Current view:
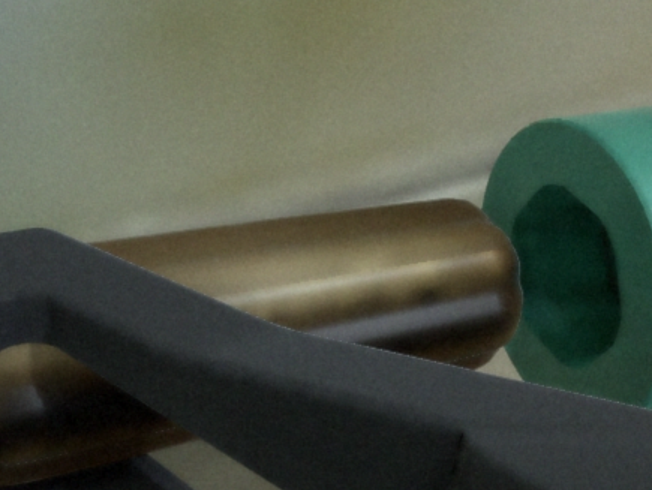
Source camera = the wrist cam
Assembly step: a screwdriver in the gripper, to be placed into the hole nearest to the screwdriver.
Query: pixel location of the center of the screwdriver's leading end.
(504, 276)
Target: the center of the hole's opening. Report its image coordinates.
(562, 277)
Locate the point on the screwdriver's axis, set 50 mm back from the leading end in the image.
(106, 348)
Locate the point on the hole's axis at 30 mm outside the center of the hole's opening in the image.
(357, 322)
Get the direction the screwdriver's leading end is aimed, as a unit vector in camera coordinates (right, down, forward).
[0.85, -0.14, 0.51]
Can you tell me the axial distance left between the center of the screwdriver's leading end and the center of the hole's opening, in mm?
7 mm
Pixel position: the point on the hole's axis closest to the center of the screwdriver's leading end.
(516, 287)
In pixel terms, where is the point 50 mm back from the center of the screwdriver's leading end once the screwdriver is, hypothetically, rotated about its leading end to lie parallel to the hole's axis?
(111, 360)
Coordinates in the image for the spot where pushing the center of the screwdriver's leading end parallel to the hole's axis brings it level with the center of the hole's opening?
(549, 266)
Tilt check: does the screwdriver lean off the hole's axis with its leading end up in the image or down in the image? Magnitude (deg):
down, 1.6 deg
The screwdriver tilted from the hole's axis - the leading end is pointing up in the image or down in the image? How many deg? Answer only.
down, 1.6 deg
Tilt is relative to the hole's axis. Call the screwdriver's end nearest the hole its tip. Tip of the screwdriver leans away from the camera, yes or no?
No
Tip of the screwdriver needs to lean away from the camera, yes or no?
Yes
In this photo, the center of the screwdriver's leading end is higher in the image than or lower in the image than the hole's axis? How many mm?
higher, 2 mm
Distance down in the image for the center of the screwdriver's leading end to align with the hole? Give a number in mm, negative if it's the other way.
2
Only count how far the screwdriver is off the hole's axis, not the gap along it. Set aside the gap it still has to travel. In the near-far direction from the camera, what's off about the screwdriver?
It's too far from the camera.
